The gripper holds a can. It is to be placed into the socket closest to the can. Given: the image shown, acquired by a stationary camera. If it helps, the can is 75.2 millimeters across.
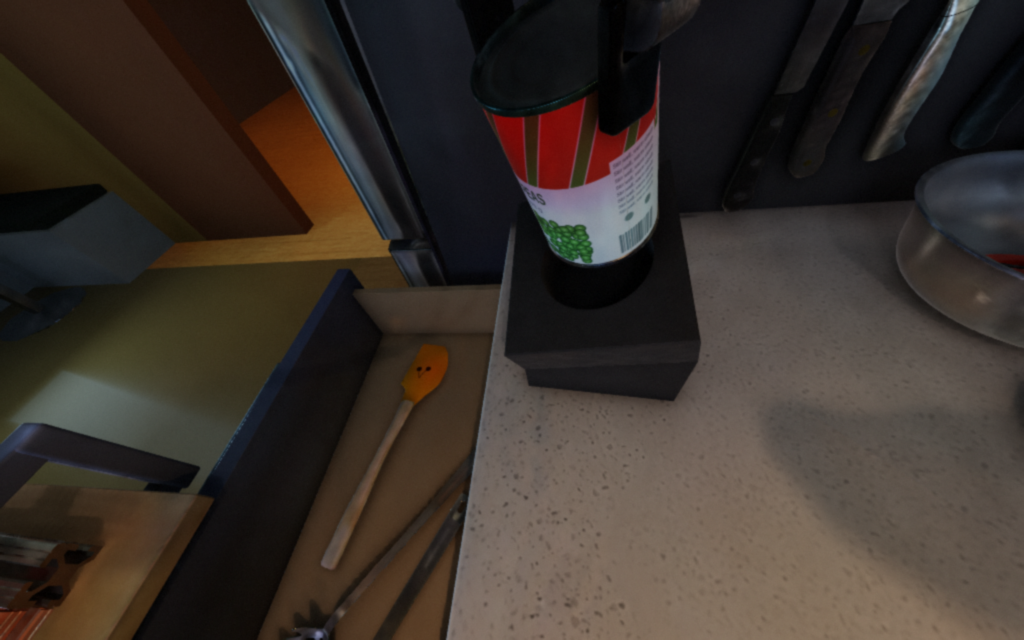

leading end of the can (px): (598, 220)
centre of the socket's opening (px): (593, 258)
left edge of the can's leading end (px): (547, 240)
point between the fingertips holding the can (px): (558, 114)
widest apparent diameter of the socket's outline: 117 px
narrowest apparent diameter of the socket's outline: 91 px
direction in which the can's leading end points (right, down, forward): [0.38, 0.36, 0.85]
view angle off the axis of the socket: 36°
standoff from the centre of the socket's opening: 17.5 mm
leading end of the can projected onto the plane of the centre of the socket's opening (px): (603, 235)

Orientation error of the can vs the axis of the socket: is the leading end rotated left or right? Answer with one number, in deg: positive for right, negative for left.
-3

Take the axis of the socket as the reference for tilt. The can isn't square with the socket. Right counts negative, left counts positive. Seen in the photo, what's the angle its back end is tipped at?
-3°

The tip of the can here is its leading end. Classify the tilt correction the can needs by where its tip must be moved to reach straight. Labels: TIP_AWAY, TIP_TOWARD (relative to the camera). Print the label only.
TIP_TOWARD

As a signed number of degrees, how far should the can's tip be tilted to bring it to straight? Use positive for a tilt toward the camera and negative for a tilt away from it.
+3°

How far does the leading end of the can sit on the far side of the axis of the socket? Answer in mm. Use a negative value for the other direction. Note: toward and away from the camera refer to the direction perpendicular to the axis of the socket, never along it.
16.0

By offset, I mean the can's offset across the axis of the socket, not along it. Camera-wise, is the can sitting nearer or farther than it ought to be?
farther
